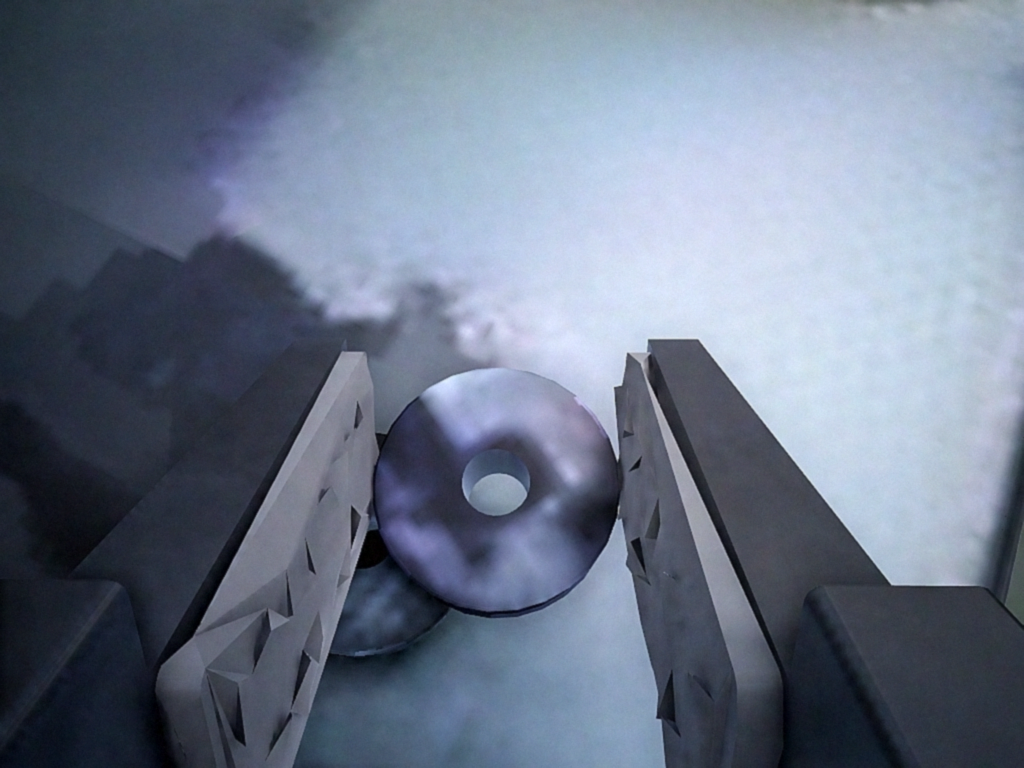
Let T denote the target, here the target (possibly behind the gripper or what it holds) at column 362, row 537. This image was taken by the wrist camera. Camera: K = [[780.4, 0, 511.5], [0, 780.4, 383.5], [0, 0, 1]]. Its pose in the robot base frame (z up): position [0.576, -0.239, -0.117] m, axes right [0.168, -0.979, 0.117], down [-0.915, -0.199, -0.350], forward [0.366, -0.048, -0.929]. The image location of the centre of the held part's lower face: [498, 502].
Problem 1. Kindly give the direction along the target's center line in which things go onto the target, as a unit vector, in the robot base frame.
[0.00, 0.00, -1.00]

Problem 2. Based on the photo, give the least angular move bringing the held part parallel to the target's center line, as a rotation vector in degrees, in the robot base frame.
[7, 1, 0]

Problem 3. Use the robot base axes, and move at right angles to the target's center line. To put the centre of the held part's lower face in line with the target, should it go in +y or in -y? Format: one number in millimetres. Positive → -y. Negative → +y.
-12

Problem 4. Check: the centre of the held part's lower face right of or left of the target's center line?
right

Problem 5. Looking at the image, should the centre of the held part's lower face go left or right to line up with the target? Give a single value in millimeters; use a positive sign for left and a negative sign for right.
13

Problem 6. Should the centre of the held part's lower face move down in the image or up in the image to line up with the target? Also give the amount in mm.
down, 3 mm

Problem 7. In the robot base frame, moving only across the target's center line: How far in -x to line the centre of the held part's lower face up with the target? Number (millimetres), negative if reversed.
5

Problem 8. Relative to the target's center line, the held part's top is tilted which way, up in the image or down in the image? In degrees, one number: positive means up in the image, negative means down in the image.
0
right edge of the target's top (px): [475, 540]
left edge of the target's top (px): [247, 535]
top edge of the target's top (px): [370, 430]
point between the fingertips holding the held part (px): [496, 424]
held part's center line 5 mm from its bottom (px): [497, 491]
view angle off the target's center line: 10°
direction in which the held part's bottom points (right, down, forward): [0.01, 0.35, 0.94]
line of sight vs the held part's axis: 12°

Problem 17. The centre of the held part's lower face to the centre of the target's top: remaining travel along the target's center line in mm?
Can't tell exactly from nearly end-on: roughly 0 to 8 mm. A look from the side would settle it.
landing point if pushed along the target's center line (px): [496, 507]
